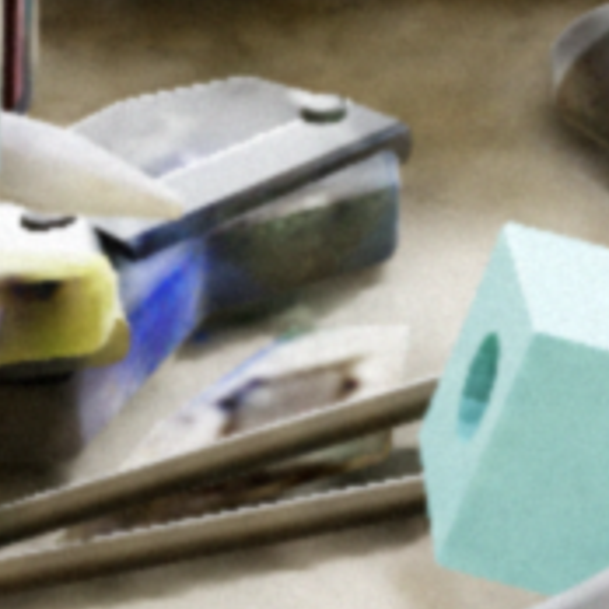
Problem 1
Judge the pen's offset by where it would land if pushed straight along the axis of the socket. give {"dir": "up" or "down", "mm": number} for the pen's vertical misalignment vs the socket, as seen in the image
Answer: {"dir": "up", "mm": 7.7}

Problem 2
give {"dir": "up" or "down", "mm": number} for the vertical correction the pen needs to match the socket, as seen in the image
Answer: {"dir": "down", "mm": 7.7}
